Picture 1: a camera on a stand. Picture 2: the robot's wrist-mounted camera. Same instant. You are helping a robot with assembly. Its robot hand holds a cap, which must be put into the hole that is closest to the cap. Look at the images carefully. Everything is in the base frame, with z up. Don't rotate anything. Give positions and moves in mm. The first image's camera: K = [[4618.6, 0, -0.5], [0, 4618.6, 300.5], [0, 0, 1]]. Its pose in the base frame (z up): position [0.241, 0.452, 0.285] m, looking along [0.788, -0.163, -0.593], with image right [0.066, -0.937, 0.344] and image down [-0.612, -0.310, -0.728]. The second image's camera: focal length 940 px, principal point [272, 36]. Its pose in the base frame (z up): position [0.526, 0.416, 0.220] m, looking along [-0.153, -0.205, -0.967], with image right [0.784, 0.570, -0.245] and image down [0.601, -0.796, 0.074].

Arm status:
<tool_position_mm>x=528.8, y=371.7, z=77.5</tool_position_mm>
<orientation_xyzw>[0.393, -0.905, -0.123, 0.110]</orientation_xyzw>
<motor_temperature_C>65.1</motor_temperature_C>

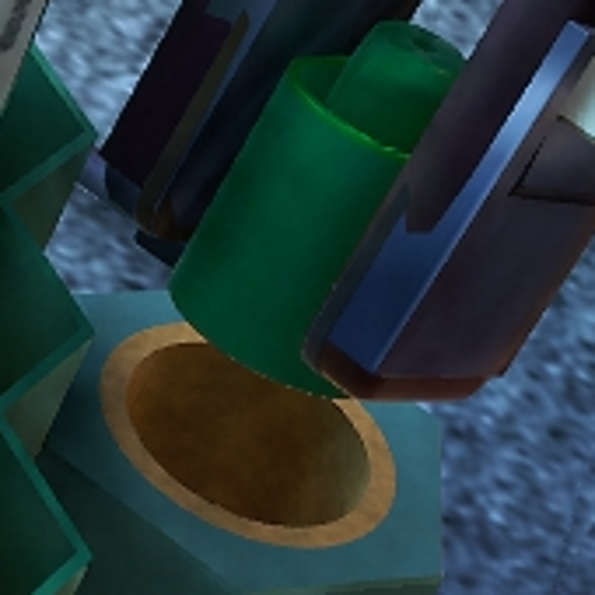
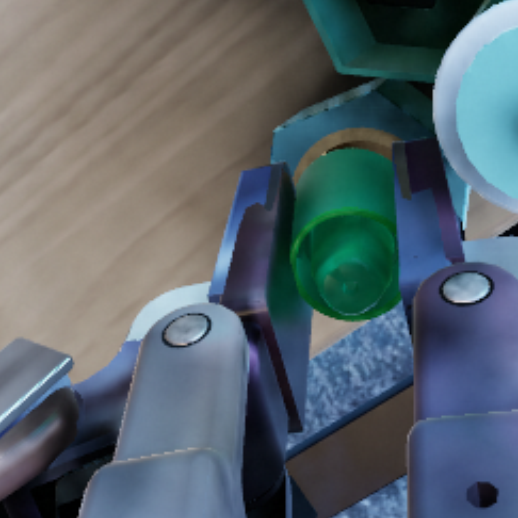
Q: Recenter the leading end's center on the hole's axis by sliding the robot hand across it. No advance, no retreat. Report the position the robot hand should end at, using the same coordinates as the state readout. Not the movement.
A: x=530.2, y=369.5, z=77.5
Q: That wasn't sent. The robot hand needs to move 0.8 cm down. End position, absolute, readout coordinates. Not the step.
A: x=528.8, y=371.7, z=69.5
